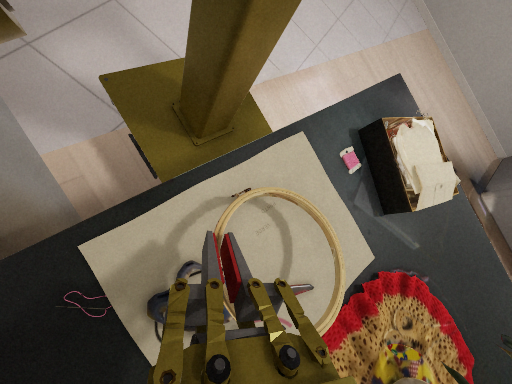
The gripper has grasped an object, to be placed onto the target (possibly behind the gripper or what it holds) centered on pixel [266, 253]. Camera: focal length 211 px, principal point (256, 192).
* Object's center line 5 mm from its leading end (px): (282, 253)
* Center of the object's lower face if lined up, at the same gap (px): (287, 257)
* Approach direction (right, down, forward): [-0.40, 0.20, 0.90]
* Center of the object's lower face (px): (280, 254)

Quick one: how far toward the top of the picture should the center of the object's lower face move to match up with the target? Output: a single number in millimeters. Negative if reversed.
-1.9

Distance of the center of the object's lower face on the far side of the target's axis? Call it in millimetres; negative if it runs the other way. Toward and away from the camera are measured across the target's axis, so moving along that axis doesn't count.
-9.7
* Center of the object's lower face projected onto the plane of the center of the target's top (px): (259, 251)

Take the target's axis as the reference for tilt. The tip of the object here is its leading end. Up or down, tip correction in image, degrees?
Up 14°
